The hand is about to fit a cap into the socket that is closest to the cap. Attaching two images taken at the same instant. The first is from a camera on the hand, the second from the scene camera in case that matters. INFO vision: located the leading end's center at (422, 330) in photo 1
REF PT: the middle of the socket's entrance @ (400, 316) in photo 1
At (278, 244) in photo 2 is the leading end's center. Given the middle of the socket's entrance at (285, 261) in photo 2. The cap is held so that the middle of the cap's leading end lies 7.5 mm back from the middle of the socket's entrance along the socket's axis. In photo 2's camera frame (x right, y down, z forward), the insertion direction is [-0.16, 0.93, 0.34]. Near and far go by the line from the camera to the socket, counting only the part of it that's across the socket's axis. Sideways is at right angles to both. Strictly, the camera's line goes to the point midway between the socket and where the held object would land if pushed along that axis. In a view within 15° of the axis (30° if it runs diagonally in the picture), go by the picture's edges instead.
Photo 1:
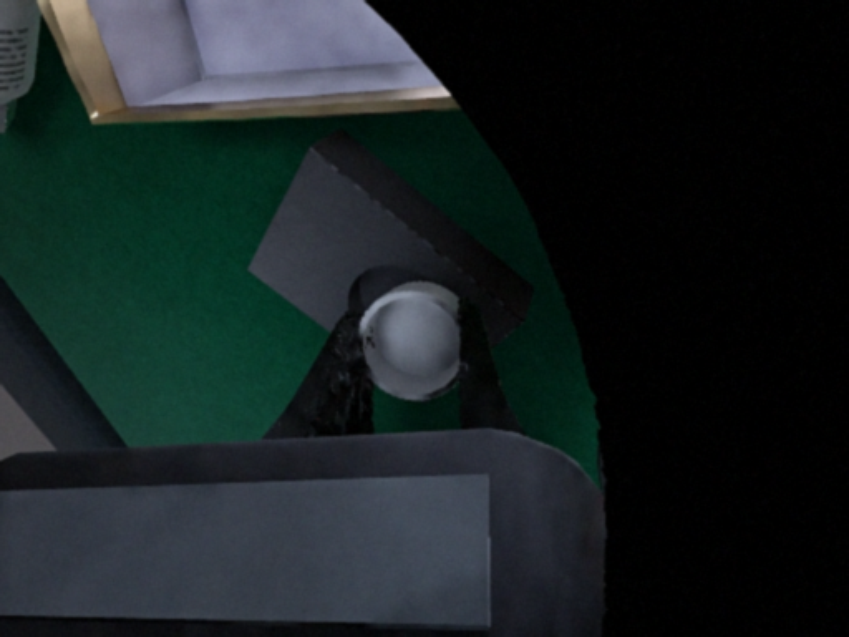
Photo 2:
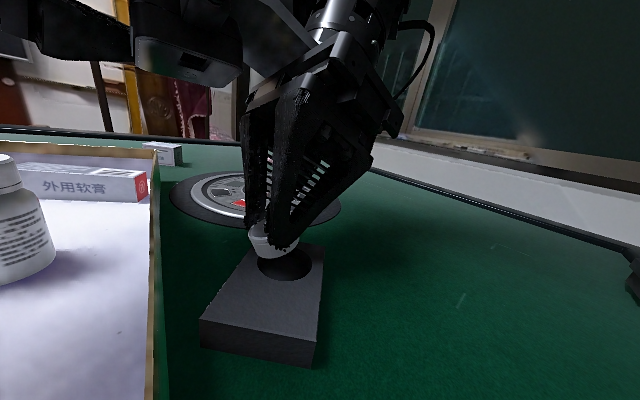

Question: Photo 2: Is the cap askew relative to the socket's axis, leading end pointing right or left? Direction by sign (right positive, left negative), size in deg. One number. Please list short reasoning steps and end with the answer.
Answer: Leading end at (278, 244)
10 mm back along its center line: (274, 232)
If it were straight, that would be at (279, 231)
The difference has a component of 5.7 px left
At about 1.53 px/mm, that's 5.7 / 1.53 = 3.7 mm
Its tail end leans asin(3.7 / 10) = 22° that way, so its leading end points right
Answer: 22
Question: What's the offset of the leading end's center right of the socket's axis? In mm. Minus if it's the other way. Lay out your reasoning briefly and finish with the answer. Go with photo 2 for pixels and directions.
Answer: Leading end at (278, 244), socket at (285, 261)
Gap along the axis ≈ 7.5 mm
Pushed straight in, it lands at (277, 253)
Its miss has a component of 8.9 px left
Scale that way ≈ 1.49 px/mm
Offset = 8.9 / 1.49 = 6.0 mm
Answer: -6.0
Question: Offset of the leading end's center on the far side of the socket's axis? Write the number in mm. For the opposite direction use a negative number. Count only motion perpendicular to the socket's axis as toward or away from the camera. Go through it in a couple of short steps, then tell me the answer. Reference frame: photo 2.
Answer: Photo 2: leading end at (278, 244), socket at (285, 261)
Photo 1: leading end at (422, 330), socket at (400, 316)
Let g be the gap along the axis, d the offset away from photo 2's camera, and s the offset to the right in photo 2
s ≈ -5.9 mm
In photo 2 it looks 10.7 mm out along the axis: 0.79 g + 0.61 d + 0.02 s = 10.7
In photo 1 it looks 7.7 mm across the axis (right is positive): 1.0 d + 0.05 s = 7.7
Solving: g = 7.5 mm, d = 8.0 mm
Answer: 8.0
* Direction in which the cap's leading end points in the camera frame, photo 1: [0.17, -0.26, 0.95]
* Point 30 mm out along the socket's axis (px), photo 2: (290, 221)
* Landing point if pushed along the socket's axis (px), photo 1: (430, 316)
